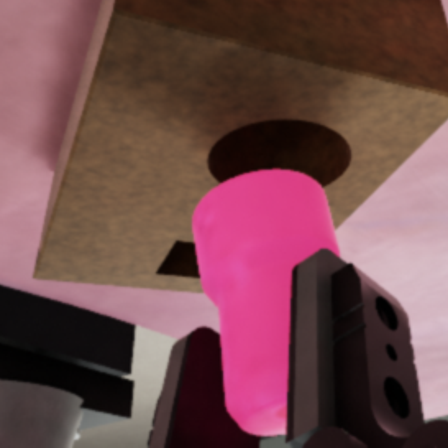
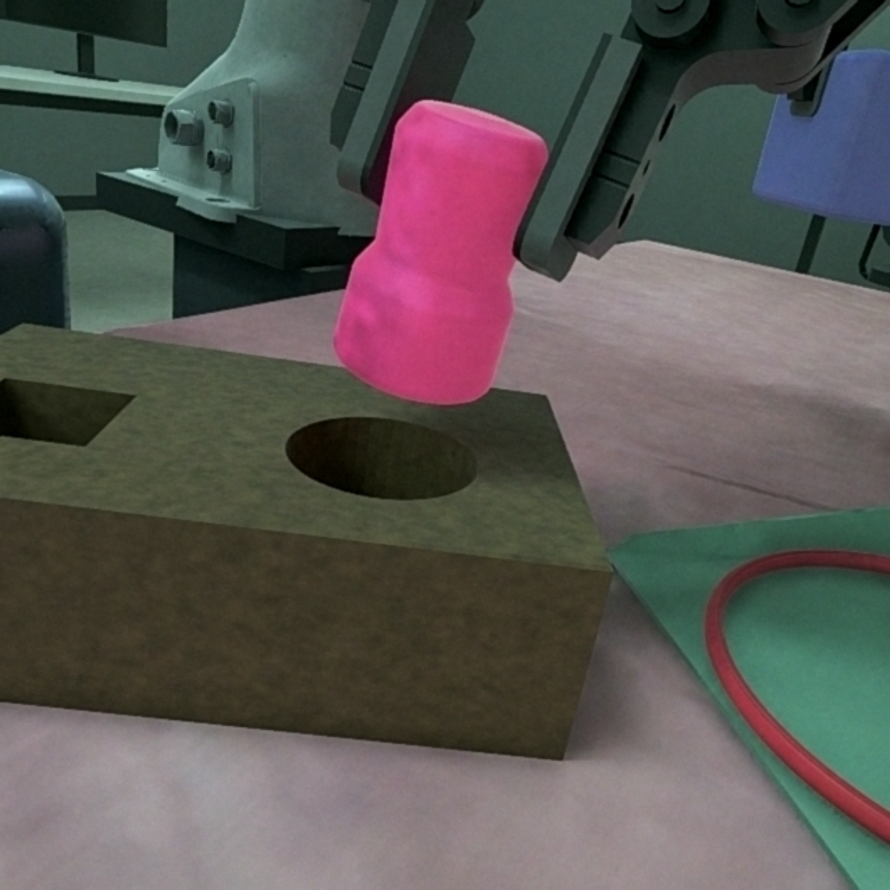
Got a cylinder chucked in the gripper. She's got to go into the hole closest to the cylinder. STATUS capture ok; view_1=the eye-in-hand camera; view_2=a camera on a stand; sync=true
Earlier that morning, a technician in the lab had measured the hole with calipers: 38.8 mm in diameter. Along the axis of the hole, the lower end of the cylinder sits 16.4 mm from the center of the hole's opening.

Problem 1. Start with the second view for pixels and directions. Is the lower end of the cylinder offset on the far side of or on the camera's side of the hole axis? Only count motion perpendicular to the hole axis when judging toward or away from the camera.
far side
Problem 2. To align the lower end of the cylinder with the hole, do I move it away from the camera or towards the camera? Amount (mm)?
7.8 mm towards
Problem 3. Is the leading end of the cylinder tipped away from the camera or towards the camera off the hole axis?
away
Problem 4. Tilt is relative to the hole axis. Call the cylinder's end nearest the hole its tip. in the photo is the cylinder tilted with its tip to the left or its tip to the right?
left
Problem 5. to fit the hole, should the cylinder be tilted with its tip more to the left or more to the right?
right
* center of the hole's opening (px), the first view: (280, 161)
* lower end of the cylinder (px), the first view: (259, 206)
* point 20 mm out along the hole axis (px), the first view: (283, 229)
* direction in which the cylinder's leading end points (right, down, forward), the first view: [-0.24, -0.72, 0.65]
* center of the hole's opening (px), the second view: (383, 454)
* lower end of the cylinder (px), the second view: (411, 367)
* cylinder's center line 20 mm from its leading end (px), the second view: (438, 274)
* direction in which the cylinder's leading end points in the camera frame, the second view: [-0.27, 0.84, 0.47]
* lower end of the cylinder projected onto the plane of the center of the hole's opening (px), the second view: (401, 441)
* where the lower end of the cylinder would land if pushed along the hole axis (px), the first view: (257, 150)
